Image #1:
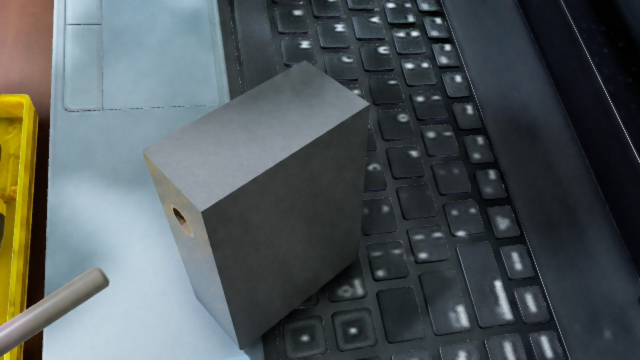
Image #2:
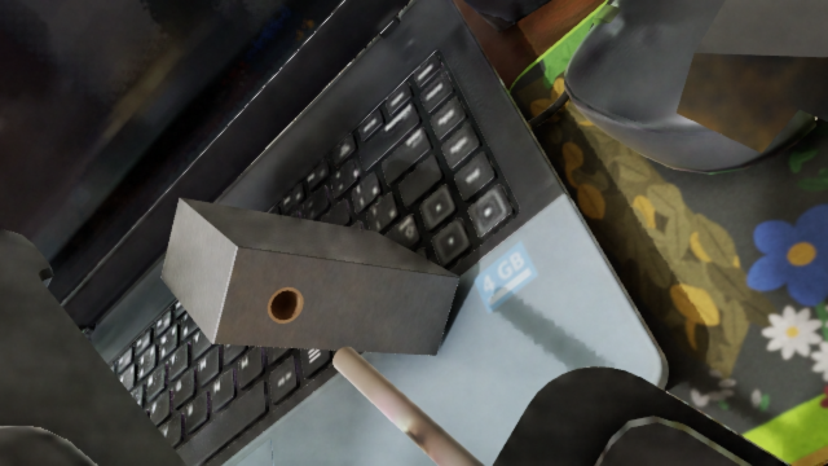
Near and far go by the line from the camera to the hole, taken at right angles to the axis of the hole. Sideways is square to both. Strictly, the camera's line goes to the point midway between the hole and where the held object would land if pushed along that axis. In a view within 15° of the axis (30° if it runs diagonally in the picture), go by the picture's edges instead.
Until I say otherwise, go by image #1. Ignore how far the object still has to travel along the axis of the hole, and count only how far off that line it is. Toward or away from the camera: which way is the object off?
Away from the camera
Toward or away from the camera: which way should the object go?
Toward the camera
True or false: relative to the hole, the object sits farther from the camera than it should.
True
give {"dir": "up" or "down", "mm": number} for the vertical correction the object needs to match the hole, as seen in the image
{"dir": "up", "mm": 0.8}
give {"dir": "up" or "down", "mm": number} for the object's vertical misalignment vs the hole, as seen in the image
{"dir": "down", "mm": 0.8}
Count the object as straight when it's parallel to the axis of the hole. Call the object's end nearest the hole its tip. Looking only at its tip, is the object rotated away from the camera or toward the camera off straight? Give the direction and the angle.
Toward the camera, 7.4°
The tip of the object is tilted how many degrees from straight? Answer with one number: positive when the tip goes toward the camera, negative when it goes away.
+7.4°
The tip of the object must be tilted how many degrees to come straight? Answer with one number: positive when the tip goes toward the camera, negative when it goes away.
-7.4°
